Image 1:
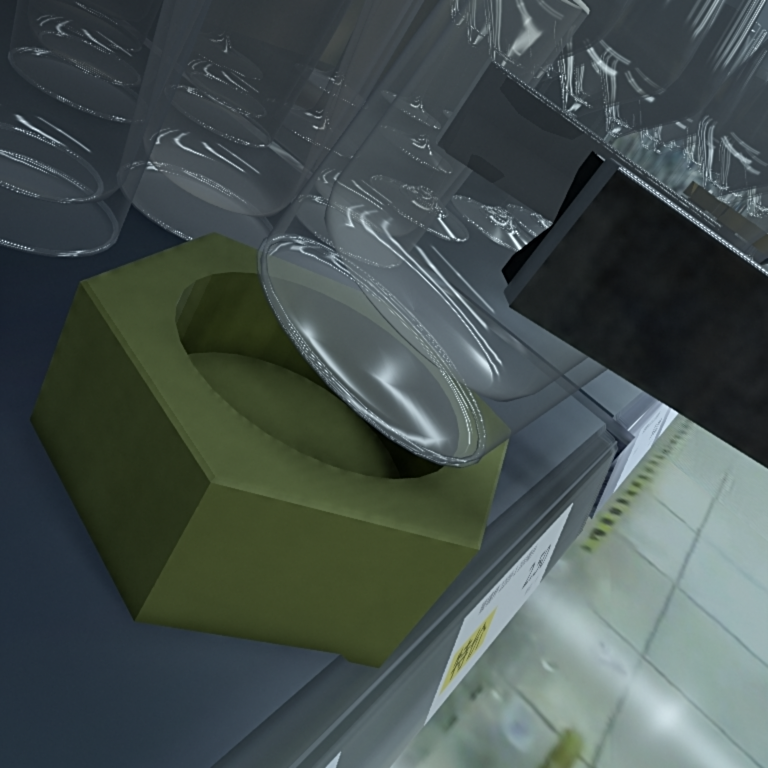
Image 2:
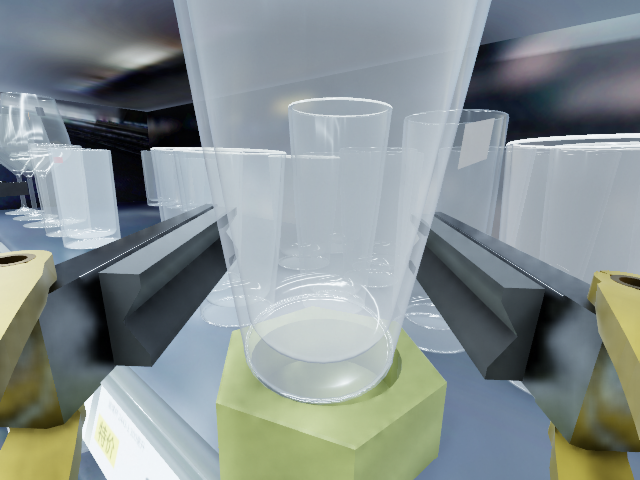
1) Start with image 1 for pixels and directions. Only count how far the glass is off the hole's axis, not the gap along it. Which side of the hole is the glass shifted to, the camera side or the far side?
The camera side, 1.6 mm.
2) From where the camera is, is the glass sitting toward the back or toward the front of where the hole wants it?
front
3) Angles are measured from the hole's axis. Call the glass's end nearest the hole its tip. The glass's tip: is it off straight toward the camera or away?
Toward, by 4°.
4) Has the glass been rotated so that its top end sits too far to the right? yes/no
yes
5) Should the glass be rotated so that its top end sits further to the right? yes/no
no
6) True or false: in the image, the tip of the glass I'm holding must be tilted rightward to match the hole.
True
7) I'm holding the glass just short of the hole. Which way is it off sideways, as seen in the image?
Right.
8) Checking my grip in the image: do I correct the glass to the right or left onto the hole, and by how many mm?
Left, 6.7 mm
